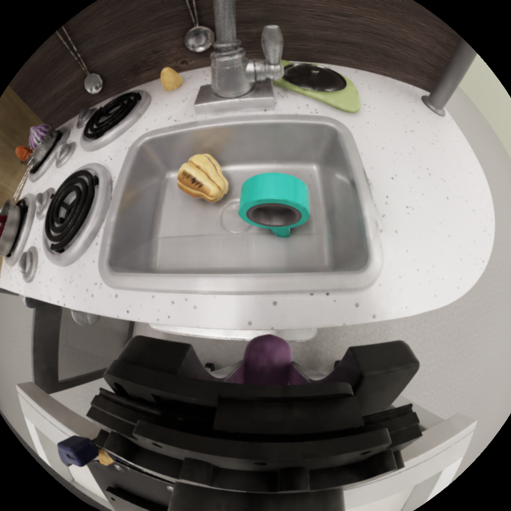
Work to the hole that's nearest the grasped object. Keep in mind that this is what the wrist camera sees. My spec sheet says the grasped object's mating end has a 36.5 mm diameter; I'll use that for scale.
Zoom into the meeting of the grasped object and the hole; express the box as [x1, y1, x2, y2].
[140, 80, 450, 390]
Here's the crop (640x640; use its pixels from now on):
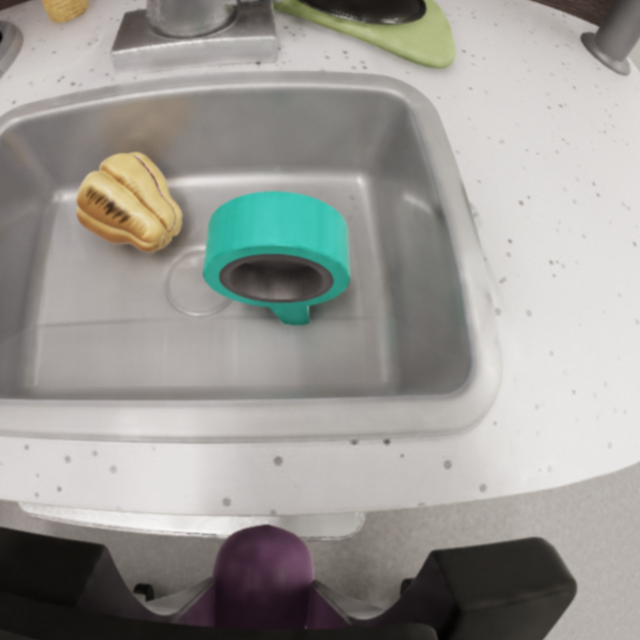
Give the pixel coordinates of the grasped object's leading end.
(267, 524)
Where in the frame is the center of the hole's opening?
(276, 281)
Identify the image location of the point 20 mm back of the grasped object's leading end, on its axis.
(263, 576)
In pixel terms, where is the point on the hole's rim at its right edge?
(323, 283)
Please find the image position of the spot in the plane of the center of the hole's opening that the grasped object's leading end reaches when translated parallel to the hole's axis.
(280, 279)
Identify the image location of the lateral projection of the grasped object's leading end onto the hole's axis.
(262, 523)
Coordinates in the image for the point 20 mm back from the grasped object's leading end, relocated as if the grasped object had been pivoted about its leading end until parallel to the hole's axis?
(263, 575)
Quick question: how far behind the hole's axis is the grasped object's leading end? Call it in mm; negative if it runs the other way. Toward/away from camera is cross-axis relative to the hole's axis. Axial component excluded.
-2
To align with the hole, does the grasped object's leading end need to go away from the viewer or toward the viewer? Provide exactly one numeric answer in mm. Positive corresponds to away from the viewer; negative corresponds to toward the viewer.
+2
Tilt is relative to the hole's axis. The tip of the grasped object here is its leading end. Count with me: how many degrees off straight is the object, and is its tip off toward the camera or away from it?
2 degrees, away from the camera.
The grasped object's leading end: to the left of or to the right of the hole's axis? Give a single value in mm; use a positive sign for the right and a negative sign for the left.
+2
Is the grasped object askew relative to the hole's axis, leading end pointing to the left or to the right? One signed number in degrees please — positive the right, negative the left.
+1
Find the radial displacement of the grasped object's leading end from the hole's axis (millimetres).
3
